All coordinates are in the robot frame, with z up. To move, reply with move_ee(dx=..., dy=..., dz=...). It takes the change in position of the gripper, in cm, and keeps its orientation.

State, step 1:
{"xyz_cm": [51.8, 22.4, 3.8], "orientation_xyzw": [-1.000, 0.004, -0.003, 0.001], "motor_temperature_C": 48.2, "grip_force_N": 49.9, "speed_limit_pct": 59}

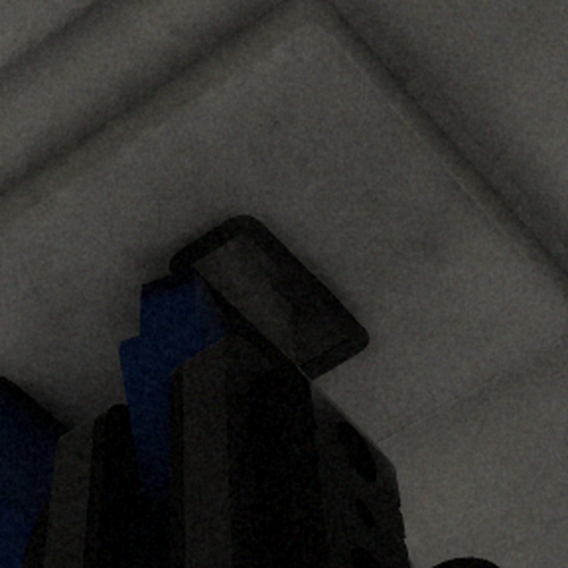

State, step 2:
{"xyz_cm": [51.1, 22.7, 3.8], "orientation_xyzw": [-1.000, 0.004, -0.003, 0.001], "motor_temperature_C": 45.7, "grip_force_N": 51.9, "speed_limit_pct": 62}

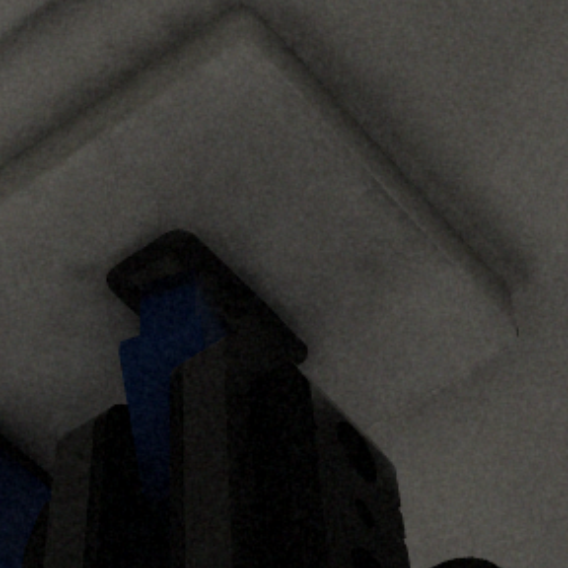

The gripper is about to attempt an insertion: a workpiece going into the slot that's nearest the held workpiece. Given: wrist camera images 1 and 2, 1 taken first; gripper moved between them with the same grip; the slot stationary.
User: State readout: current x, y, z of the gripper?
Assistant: [51.1, 22.7, 3.8]
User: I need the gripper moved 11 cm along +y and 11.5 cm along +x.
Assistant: move_ee(dx=11.5, dy=11.0, dz=0.0)
